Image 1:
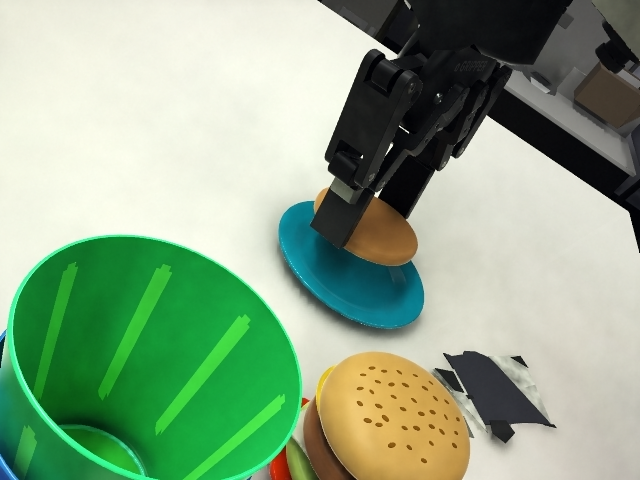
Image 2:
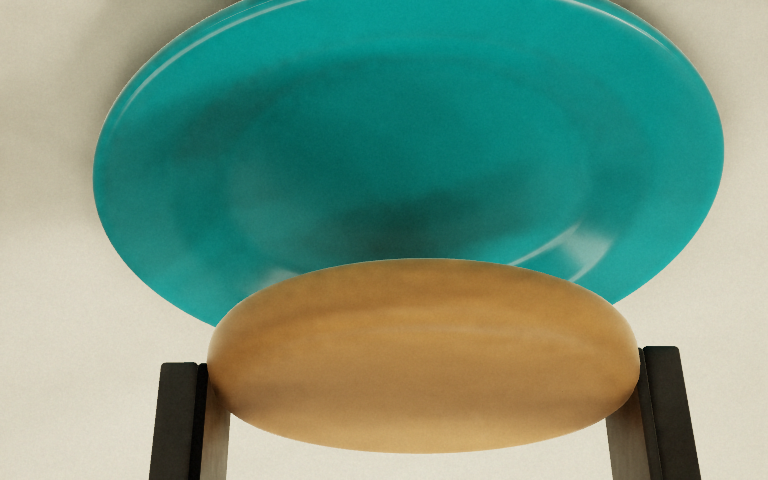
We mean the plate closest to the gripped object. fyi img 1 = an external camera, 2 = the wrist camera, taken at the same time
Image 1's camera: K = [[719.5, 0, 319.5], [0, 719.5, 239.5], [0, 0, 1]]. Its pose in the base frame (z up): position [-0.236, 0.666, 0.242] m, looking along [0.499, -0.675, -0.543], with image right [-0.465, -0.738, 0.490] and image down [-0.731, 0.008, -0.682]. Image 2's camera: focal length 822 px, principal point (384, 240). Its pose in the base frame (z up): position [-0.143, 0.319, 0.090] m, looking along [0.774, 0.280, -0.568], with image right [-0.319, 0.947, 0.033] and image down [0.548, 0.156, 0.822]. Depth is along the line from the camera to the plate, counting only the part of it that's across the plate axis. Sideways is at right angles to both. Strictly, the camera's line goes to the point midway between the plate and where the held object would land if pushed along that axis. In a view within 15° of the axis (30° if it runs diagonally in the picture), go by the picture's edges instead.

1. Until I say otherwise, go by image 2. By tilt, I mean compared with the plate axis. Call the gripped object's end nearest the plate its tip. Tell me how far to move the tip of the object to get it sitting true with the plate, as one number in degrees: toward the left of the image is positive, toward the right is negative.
3°
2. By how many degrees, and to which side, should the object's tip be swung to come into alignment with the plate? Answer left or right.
3 degrees, left
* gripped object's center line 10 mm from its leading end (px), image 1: (370, 217)
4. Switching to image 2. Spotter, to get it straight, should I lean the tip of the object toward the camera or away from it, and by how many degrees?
Away from the camera, 6°
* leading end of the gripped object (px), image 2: (420, 344)
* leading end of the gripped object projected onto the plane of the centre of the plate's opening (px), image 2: (414, 247)
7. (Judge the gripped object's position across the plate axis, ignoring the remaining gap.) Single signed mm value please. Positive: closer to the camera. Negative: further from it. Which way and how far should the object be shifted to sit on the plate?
6.5
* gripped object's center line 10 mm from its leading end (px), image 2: (421, 405)
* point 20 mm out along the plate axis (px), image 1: (371, 236)
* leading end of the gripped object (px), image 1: (362, 231)
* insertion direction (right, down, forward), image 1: [-0.49, 0.68, 0.54]
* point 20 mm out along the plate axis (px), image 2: (417, 332)
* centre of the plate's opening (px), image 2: (411, 225)
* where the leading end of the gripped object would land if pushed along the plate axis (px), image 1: (346, 252)
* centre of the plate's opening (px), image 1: (354, 259)
